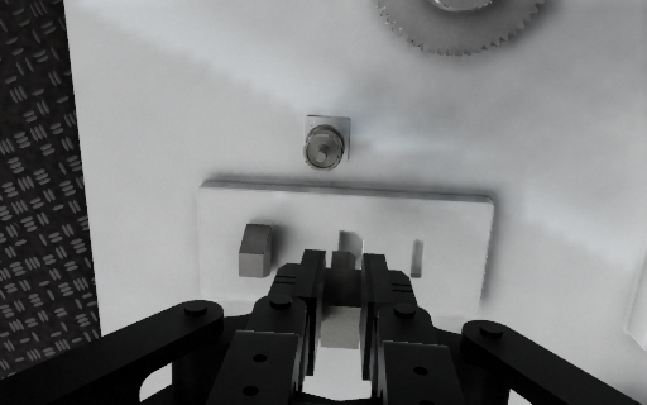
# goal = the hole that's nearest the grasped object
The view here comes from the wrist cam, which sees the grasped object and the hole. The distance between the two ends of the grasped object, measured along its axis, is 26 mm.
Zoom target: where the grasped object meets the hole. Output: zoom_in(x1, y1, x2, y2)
zoom_in(250, 120, 460, 330)
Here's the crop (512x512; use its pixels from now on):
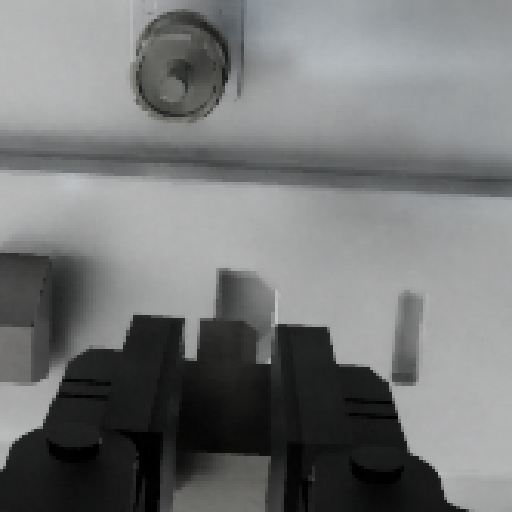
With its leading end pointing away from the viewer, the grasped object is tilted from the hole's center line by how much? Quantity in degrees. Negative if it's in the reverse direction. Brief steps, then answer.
If it were straight, the grasped object would be seen about 26° from end-on
It's seen about 46° from end-on
Its rear end leans 46 - 26 = 20° away from the viewer, so its leading end points toward the viewer
Final answer: -20
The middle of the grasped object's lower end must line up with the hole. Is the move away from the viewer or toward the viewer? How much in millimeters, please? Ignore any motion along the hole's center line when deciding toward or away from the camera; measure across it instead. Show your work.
Leading end at (227, 360), hole at (245, 323)
Gap along the axis ≈ 25.4 mm
Pushed straight in, it lands at (232, 293)
Its miss has a component of 29.4 px toward the viewer
Scale that way ≈ 5.6 px/mm
Offset = 29.4 / 5.6 = 5.2 mm
Final answer: away, 5.2 mm
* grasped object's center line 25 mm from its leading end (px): (219, 501)
